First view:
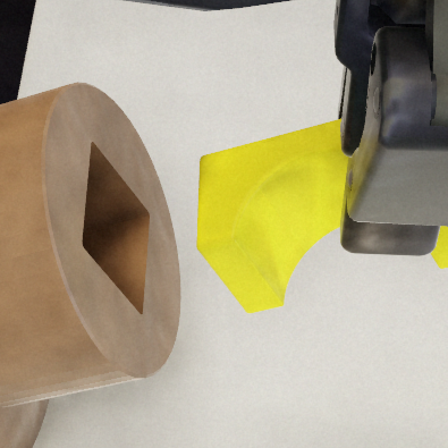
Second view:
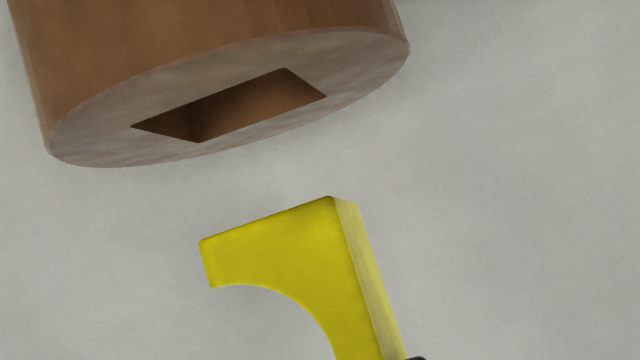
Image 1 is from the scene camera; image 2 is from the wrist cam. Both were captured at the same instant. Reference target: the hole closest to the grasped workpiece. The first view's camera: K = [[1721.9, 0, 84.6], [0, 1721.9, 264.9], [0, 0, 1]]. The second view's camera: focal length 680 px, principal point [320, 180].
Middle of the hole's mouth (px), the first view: [117, 228]
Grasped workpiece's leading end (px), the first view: [222, 235]
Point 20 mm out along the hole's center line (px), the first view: [190, 210]
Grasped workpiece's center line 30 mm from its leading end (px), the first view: [335, 205]
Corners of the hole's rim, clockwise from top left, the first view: [91, 138], [149, 213], [143, 317], [81, 245]
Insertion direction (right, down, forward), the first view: [-0.88, 0.22, 0.42]
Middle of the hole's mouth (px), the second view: [236, 110]
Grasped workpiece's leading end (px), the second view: [282, 218]
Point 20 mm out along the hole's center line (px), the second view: [263, 202]
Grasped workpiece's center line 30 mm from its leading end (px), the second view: [322, 352]
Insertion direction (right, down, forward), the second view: [-0.29, -0.95, 0.12]
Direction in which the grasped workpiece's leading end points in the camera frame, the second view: [-0.30, -0.94, 0.14]
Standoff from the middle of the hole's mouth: 23.3 mm
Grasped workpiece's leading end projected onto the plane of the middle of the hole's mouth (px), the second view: [252, 119]
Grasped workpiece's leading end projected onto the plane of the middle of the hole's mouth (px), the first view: [138, 256]

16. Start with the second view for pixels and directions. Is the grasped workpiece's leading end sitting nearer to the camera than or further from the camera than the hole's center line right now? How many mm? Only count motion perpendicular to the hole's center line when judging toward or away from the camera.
Further, 11.3 mm

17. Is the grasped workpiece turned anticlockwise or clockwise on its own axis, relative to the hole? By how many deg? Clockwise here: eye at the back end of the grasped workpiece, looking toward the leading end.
Clockwise, 1°

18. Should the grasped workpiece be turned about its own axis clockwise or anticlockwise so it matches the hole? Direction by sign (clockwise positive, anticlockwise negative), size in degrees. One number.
-1

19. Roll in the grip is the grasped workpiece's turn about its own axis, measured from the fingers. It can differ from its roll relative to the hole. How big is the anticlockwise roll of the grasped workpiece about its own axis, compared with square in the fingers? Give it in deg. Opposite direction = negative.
0

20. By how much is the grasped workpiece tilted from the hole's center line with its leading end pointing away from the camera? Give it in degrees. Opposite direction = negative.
1

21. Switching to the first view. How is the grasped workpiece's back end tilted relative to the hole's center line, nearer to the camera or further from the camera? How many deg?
0°
